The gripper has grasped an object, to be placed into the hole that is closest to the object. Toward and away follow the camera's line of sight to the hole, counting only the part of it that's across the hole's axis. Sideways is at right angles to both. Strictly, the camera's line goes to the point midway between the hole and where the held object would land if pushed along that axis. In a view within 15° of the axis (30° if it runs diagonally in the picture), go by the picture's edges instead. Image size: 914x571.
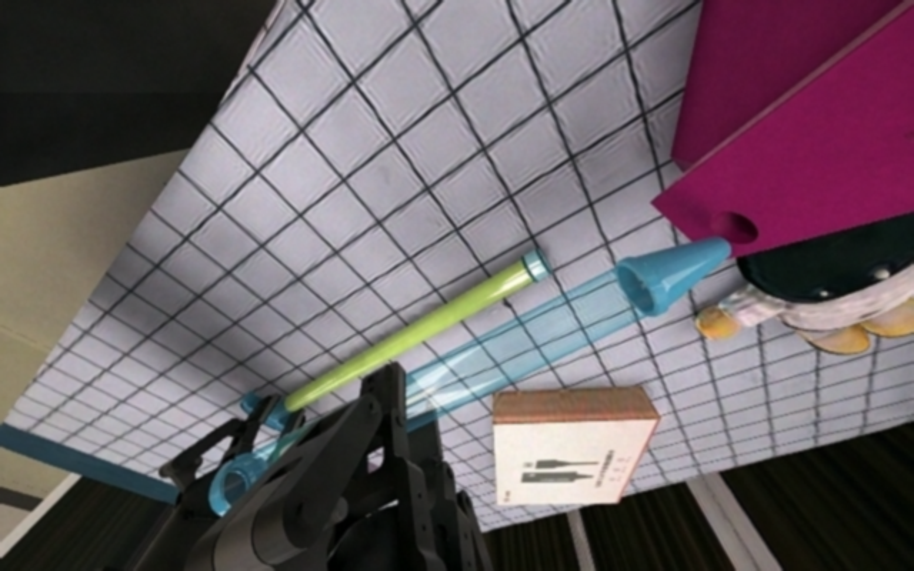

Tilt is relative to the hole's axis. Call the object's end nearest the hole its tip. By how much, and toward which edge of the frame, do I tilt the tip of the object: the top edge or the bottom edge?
13.6° toward the top edge
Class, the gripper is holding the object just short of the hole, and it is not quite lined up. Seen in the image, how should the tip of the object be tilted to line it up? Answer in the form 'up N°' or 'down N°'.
up 13.6°
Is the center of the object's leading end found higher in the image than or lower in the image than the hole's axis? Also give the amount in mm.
lower, 2.9 mm
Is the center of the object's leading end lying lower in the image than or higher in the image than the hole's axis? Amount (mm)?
lower, 2.9 mm
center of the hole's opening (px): (732, 228)
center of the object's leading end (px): (721, 245)
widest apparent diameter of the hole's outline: 50 px
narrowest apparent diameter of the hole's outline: 29 px
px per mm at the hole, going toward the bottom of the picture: 2.3
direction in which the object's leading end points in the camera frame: [0.88, -0.47, -0.11]
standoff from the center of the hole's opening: 10.3 mm
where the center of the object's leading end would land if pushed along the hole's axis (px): (738, 232)
